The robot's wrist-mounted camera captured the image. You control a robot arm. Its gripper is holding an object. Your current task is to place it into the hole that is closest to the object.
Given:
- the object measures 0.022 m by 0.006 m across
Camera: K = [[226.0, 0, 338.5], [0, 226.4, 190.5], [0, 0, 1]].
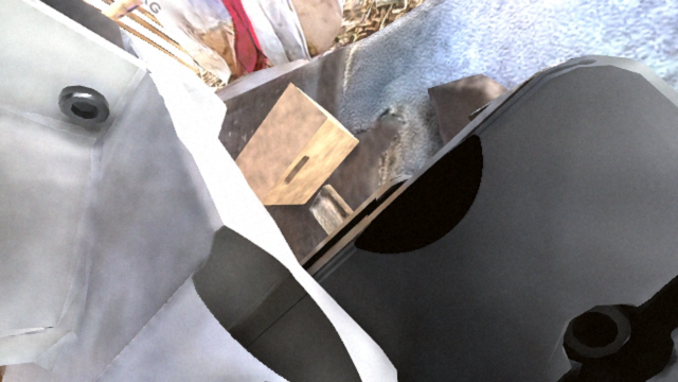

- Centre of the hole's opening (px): (295, 170)
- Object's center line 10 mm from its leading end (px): (329, 210)
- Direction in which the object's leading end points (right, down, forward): [-0.62, -0.71, 0.32]
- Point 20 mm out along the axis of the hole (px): (315, 194)
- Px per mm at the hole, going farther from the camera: 0.8
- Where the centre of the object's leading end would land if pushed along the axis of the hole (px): (296, 172)

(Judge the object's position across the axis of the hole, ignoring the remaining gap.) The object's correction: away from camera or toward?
Toward the camera.

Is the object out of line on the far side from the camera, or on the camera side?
On the far side from the camera, 3 mm.

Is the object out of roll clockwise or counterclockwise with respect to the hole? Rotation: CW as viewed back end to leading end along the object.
Counterclockwise

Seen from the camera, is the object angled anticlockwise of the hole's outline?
Yes
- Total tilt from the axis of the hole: 1.4°
